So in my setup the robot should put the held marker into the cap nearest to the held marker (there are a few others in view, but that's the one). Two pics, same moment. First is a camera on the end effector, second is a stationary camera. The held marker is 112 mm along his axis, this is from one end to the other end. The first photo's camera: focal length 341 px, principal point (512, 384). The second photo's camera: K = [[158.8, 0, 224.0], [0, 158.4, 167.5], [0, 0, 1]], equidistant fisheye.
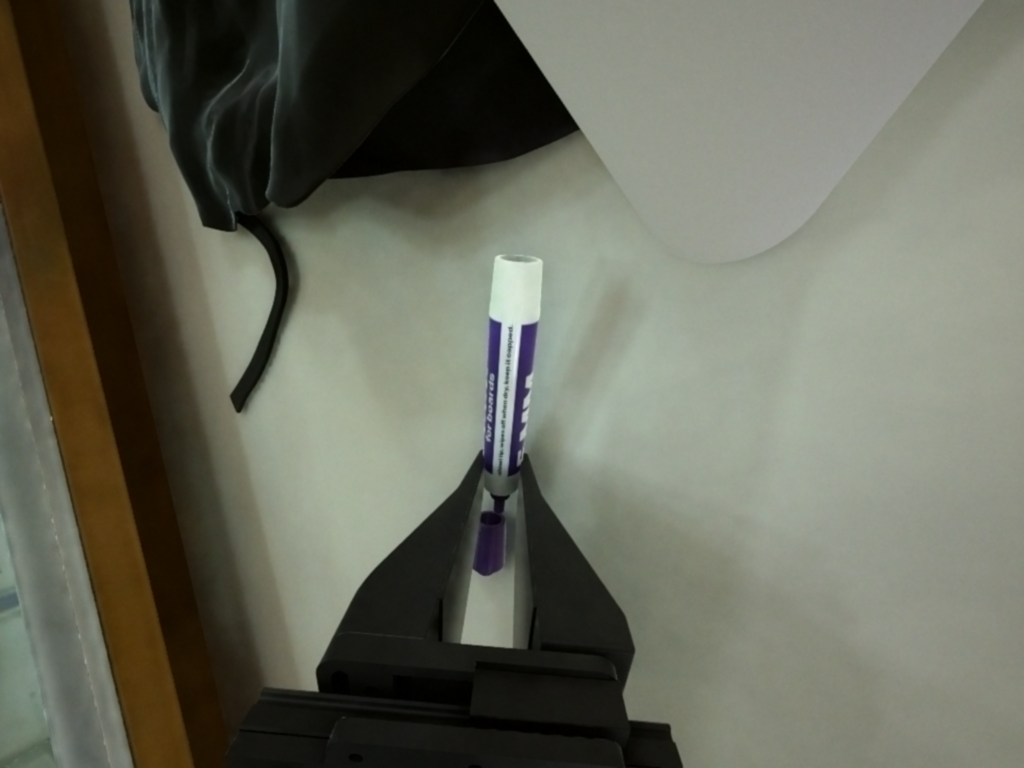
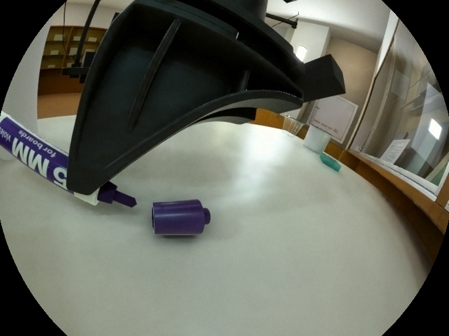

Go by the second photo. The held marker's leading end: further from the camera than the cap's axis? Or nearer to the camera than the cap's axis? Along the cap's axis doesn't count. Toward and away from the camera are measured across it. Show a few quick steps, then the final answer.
The second photo: leading end at (137, 204), cap at (152, 218)
The first photo: leading end at (498, 512), cap at (490, 518)
Let g be the gap along the axis, d the offset away from the second photo's camera, and s the offset downward in the second photo
s ≈ -6.7 mm
In the second photo it looks 7.4 mm out along the axis: 1.0 g + 0.07 d = 7.4
In the first photo it looks 3.6 mm across the axis (right is positive): 0.96 d - 0.27 s = 3.6
Solving: g = 7.3 mm, d = 1.9 mm
Answer: further

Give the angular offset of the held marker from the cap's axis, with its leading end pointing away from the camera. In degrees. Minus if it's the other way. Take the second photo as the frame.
7

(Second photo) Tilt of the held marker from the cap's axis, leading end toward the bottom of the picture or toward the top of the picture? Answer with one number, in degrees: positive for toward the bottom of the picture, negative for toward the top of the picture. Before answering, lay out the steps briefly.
Leading end at (137, 204)
50 mm back along its center line: (51, 163)
If it were straight, that would be at (48, 197)
The difference has a component of 32.9 px toward the top of the picture
At about 2.09 px/mm, that's 32.9 / 2.09 = 15.7 mm
Its back end leans asin(15.7 / 50) = 18° that way, so its leading end points toward the bottom of the picture
Answer: 18

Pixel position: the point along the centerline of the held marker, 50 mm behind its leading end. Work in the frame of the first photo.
(505, 424)

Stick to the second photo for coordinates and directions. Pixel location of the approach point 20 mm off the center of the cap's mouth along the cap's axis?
(111, 217)

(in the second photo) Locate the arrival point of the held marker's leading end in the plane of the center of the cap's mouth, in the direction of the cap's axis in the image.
(151, 204)

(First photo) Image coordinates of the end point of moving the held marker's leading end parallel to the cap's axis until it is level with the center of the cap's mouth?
(497, 526)

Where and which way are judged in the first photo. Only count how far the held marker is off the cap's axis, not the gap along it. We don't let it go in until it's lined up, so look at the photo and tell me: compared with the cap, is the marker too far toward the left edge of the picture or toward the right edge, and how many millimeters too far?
Toward the right edge, 3.7 mm

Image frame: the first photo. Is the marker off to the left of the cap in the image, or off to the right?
It's off to the right.

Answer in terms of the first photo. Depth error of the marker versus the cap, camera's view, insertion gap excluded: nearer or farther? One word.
nearer
